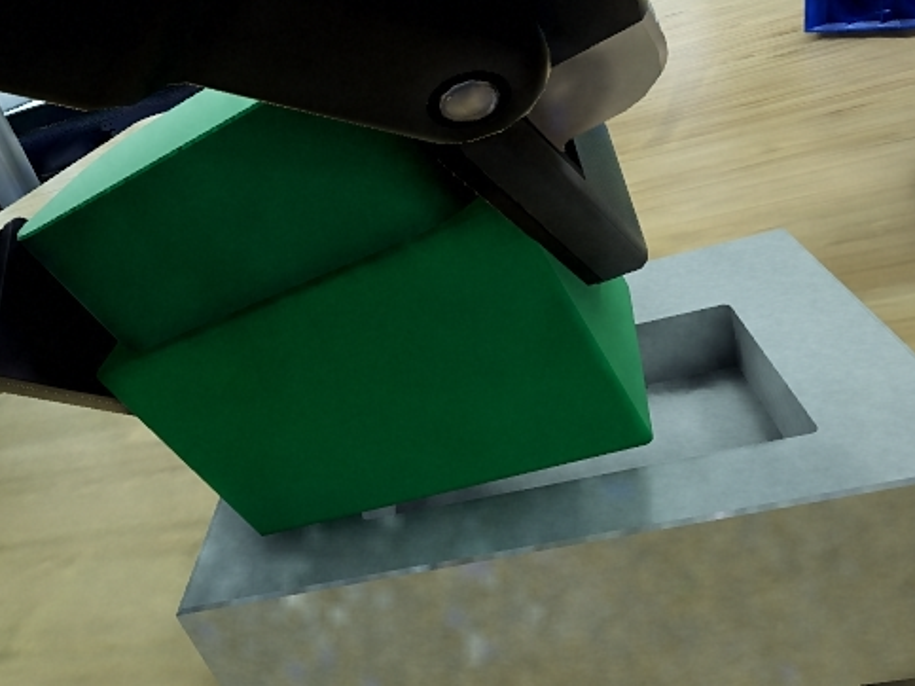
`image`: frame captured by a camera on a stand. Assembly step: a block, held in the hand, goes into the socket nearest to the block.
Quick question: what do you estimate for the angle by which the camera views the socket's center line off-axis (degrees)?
51.0

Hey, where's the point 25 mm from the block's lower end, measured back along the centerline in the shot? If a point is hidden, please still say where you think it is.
[355, 297]

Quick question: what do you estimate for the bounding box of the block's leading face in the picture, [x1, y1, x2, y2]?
[259, 283, 654, 538]

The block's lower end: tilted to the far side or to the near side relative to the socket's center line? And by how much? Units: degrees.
3.5° to the far side

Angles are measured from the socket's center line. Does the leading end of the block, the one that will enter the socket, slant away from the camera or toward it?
away

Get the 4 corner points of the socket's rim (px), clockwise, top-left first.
[379, 383], [728, 302], [821, 431], [361, 521]

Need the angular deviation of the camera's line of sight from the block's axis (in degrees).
52.4

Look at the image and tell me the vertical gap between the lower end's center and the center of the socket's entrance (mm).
9

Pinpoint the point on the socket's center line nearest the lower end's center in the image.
[548, 361]

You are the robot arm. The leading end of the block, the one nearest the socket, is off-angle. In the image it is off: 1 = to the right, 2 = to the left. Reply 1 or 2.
1

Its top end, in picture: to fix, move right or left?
right

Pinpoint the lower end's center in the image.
[443, 411]

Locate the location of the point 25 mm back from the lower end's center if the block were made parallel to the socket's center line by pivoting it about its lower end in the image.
[394, 275]

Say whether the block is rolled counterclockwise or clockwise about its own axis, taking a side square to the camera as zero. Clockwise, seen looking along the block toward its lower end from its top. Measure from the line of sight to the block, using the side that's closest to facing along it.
clockwise

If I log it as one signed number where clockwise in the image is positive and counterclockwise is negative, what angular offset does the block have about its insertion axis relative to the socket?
9.8°

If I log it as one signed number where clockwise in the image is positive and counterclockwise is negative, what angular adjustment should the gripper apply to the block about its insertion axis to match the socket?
-9.8°

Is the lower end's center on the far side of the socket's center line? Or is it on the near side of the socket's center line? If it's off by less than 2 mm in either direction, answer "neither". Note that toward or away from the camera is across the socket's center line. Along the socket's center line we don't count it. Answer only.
near side

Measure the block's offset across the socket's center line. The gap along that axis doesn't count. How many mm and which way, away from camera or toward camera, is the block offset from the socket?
5 mm toward the camera.

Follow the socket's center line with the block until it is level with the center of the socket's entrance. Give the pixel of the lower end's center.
[458, 453]

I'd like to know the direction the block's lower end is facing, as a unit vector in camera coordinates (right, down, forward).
[0.52, 0.75, 0.41]

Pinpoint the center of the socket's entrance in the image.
[560, 403]
